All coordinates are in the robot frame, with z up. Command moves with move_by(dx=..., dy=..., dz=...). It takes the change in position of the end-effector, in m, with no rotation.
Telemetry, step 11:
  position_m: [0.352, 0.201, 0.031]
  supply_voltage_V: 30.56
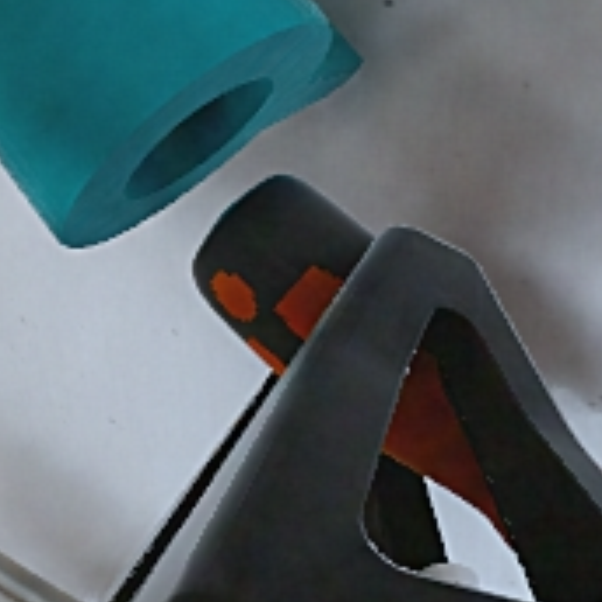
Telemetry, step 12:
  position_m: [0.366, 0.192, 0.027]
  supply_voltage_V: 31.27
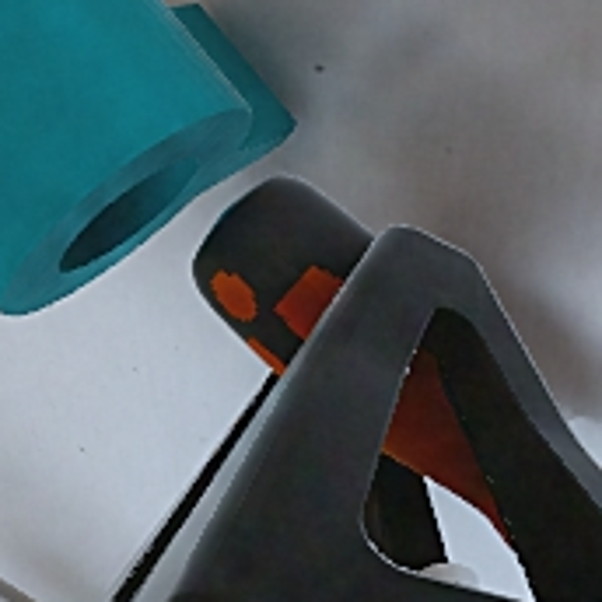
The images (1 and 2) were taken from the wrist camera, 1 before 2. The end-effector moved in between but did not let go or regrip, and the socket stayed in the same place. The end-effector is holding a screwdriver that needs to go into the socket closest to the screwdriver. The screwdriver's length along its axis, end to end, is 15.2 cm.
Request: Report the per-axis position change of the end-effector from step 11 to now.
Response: [0.014, -0.009, -0.004]

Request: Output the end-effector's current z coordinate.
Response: 0.027
